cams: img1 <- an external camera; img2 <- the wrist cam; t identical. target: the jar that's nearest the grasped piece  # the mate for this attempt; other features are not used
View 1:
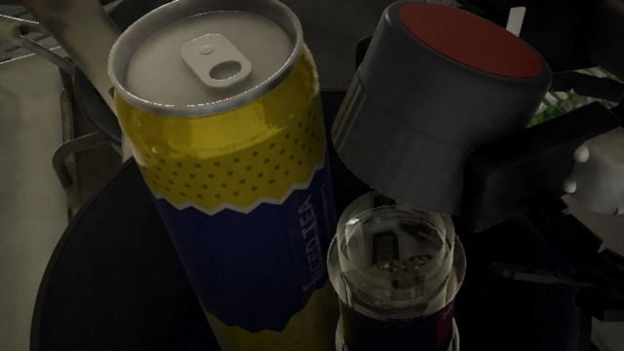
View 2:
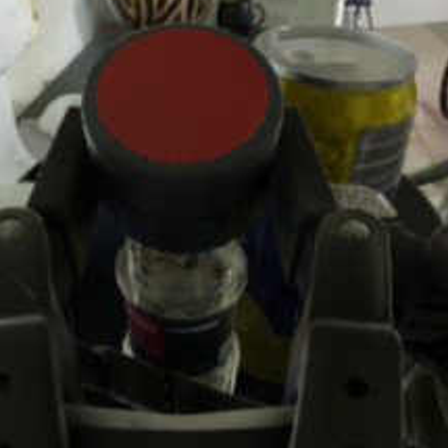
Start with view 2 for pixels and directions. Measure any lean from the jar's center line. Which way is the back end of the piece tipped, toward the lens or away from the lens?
Toward the lens
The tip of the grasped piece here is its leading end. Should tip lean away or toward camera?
toward
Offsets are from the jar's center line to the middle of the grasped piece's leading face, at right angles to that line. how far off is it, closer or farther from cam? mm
closer, 6 mm
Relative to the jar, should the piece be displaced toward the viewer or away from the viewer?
Away from the viewer
